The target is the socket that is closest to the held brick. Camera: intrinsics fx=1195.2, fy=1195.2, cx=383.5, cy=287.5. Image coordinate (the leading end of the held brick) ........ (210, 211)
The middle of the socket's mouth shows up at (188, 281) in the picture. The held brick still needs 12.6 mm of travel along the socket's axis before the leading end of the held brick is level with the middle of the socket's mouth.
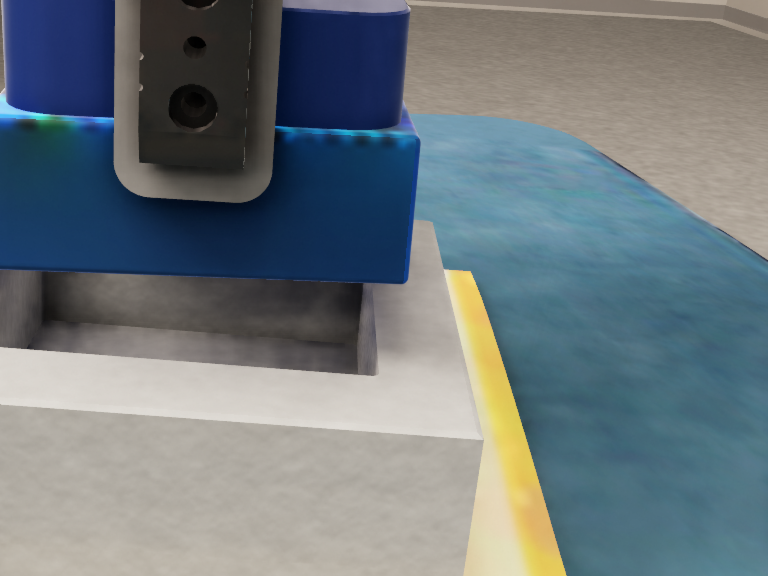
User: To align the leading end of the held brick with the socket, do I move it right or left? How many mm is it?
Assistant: 3 mm left

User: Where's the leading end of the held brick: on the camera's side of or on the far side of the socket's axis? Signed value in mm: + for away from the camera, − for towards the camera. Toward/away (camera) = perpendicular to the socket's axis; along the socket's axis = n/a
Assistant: 2

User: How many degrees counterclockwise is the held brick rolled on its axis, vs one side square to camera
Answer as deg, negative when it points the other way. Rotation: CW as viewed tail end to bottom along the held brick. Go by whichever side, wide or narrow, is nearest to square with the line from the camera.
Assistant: -2

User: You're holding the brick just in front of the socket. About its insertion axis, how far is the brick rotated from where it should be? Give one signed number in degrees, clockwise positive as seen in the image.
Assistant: -3°

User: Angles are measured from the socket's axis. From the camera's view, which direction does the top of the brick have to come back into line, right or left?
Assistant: Right

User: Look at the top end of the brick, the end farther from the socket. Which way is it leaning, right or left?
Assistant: Left

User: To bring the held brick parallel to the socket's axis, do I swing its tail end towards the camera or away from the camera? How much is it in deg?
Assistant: 1 deg away

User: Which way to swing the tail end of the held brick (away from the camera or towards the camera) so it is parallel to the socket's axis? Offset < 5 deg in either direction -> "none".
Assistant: none
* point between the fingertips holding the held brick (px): (207, 119)
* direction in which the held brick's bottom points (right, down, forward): [-0.08, 0.92, 0.38]
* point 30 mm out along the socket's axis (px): (196, 115)
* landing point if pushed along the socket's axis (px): (206, 277)
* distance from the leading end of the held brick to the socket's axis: 4 mm
